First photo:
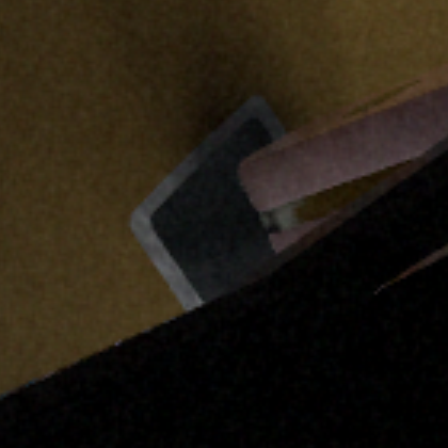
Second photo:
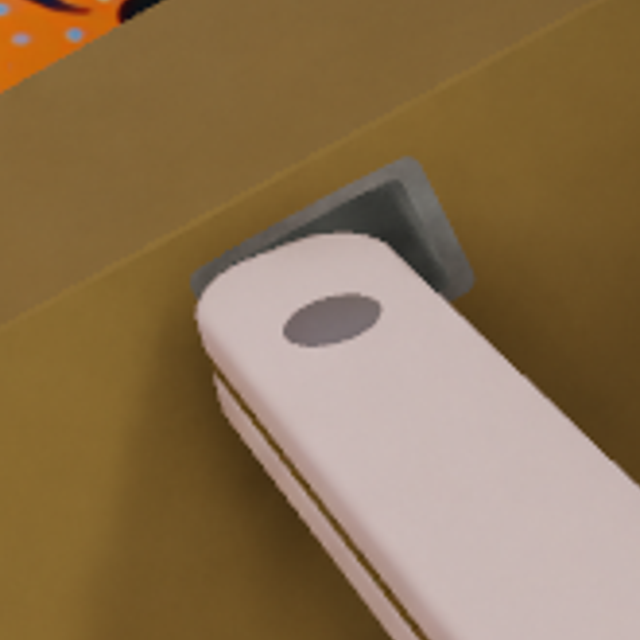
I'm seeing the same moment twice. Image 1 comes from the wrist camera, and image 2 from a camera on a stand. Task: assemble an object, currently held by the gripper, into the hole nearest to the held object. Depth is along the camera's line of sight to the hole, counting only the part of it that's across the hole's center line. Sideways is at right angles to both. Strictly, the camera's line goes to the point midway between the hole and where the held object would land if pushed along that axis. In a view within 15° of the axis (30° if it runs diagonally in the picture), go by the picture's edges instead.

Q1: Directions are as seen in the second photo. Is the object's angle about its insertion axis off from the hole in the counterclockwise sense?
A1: No.
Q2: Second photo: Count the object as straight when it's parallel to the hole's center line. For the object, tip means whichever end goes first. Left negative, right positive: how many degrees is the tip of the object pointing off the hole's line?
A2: -7°
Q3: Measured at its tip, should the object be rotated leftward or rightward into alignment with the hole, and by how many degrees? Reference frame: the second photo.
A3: Rightward, 7°
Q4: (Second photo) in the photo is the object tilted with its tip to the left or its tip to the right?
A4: left
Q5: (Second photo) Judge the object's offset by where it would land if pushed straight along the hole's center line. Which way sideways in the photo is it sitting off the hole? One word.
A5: left
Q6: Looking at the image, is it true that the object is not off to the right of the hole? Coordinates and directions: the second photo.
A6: Yes
